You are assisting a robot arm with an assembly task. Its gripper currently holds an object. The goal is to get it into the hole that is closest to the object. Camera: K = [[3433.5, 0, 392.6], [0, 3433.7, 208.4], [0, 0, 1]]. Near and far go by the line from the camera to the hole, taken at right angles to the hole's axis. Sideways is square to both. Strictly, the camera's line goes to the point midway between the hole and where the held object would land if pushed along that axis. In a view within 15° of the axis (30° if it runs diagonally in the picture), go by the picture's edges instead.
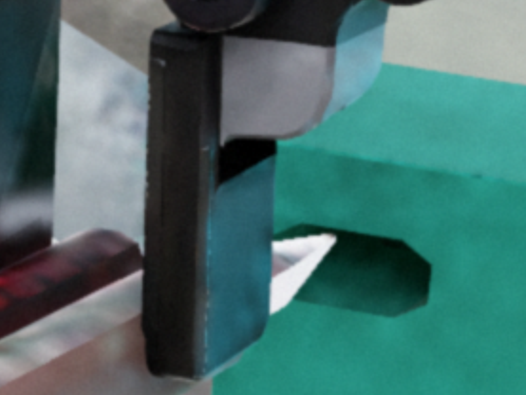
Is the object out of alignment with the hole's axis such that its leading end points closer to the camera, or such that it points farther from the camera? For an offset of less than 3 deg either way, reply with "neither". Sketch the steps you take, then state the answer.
Leading end at [293, 231]
50 mm back along its center line: [114, 324]
If it were straight, that would be at [113, 329]
The difference has a component of 3.4 px closer to the camera
At about 7.81 px/mm, that's 3.4 / 7.81 = 0.4 mm
Its tail end leans asin(0.4 / 50) = 0° that way
Answer: neither

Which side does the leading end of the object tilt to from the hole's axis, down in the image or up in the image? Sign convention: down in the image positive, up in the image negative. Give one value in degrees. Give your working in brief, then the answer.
Leading end at [293, 231]
50 mm back along its center line: [114, 324]
If it were straight, that would be at [113, 329]
The difference has a component of 3.8 px up in the image
At about 9.02 px/mm, that's 3.8 / 9.02 = 0.4 mm
Its tail end leans asin(0.4 / 50) = 0° that way
Answer: 0

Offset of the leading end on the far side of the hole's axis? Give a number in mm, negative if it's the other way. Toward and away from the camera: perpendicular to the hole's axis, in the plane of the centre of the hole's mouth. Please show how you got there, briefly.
Leading end at [293, 231], hole at [347, 270]
Gap along the axis ≈ 3.4 mm
Pushed straight in, it lands at [303, 225]
Its miss has a component of 15.6 px farther from the camera
Scale that way ≈ 7.16 px/mm
Offset = 15.6 / 7.16 = 2.2 mm
Answer: 2.2
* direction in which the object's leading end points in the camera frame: [0.37, -0.20, 0.91]
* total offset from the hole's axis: 7.9 mm
